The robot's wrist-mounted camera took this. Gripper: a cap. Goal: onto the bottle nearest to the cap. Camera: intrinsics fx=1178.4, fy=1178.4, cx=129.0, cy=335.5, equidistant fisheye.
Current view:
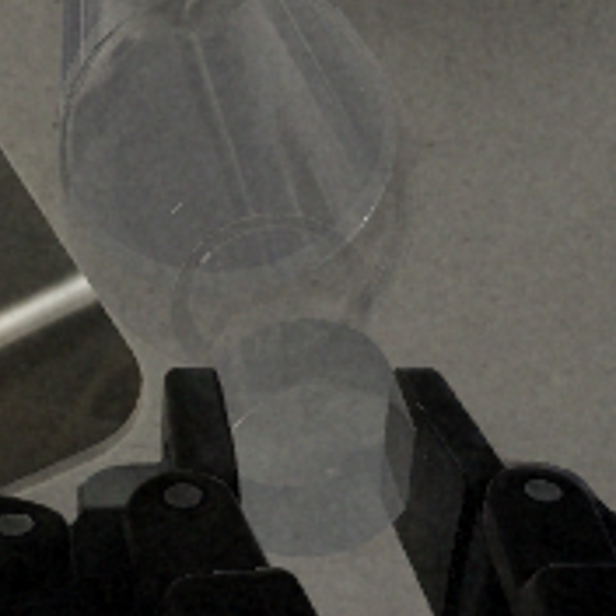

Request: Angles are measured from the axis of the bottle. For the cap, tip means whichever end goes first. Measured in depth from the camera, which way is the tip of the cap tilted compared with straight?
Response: Away from the camera
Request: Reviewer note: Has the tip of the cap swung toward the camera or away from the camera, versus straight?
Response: The tip has swung 3° away from the camera.
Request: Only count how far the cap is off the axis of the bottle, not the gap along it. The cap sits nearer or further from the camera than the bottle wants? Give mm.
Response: Further, 3.5 mm.
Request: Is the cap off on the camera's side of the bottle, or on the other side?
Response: the other side
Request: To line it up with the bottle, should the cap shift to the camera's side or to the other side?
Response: the camera's side
